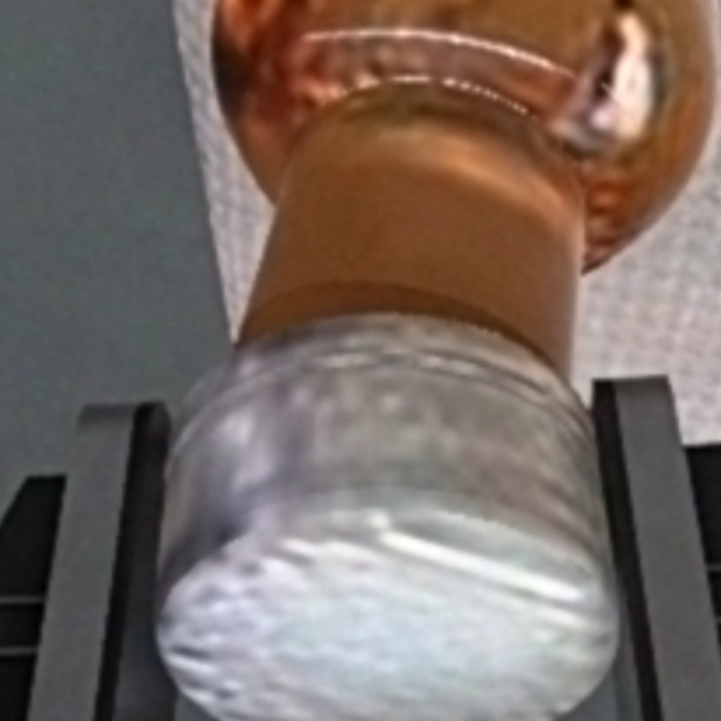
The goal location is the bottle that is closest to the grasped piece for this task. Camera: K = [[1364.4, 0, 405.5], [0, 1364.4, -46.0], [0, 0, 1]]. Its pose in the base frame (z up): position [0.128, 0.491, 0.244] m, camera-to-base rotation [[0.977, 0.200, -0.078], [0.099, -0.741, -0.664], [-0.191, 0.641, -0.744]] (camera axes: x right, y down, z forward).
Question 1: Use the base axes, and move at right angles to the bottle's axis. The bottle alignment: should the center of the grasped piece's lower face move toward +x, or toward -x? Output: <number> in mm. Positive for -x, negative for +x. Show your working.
Move to the right ≈ 0.0 mm, along [1.00, -0.02, 0.00]
Move further from the camera ≈ 0.0 mm, along [-0.02, -1.00, 0.00]
x: 0.0 × 1.0 + 0.0 × -0.02 = 0.0 mm
So: 0.0
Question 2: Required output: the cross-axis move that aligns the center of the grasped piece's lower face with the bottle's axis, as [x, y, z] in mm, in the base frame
[0.0, 0.0, 0.0]
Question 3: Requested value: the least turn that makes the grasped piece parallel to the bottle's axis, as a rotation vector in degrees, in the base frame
[8, -10, 0]
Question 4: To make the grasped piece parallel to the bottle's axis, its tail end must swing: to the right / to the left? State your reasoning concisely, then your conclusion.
Leading end at (384, 457)
10 mm back along its center line: (382, 553)
If it were straight, that would be at (361, 558)
The difference has a component of 19.8 px to the right
At about 11.16 px/mm, that's 19.8 / 11.16 = 1.8 mm
Its tail end leans asin(1.8 / 10) = 10° that way, so its leading end points to the left
So: Left
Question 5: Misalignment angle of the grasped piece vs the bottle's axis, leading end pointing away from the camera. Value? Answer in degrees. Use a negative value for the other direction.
+8
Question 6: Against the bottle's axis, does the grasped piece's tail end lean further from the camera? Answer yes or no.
No
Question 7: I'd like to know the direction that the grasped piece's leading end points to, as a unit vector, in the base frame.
[-0.18, -0.14, -0.97]
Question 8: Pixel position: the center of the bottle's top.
(399, 386)
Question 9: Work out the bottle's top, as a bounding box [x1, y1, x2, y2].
[235, 280, 571, 477]
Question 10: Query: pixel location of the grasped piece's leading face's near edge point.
(410, 312)
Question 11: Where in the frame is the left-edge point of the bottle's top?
(233, 345)
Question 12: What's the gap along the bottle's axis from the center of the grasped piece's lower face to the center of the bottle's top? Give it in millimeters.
7.7 mm
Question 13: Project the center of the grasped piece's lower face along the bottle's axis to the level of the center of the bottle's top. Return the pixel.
(399, 386)
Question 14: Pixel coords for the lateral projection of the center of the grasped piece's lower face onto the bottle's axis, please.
(383, 456)
